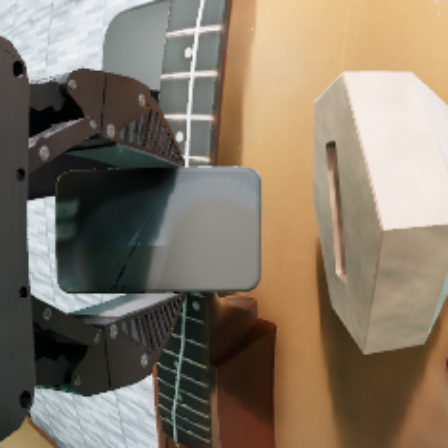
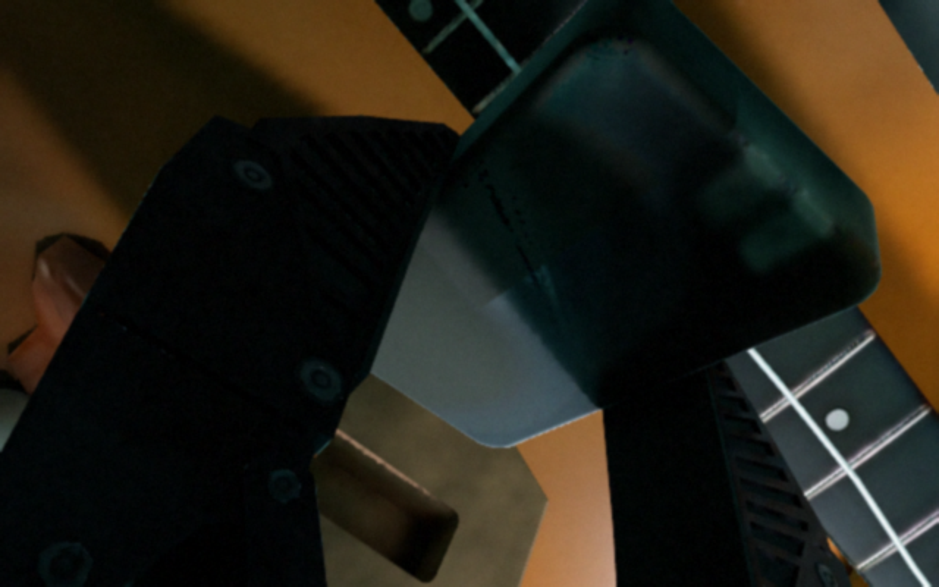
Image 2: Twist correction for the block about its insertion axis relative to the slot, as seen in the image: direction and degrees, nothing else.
clockwise 7°
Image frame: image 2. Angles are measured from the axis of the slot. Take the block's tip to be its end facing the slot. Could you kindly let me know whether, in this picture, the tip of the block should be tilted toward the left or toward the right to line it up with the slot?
The tip should be tilted toward the right.
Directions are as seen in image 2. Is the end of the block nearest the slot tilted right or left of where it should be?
left
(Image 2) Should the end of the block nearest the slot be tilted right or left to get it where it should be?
right
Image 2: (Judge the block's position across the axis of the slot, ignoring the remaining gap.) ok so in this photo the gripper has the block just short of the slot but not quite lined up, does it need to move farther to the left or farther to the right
farther to the left
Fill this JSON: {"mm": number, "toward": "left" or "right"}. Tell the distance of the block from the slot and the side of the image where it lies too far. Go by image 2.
{"mm": 1.3, "toward": "right"}
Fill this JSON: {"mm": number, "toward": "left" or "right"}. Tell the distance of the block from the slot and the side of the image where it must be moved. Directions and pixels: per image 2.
{"mm": 1.3, "toward": "left"}
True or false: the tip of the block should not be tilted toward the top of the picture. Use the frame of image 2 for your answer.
True
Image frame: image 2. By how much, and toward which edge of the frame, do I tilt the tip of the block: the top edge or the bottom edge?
6° toward the bottom edge
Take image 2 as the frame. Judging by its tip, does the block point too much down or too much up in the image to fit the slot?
up
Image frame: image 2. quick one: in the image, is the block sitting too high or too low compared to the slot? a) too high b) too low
a
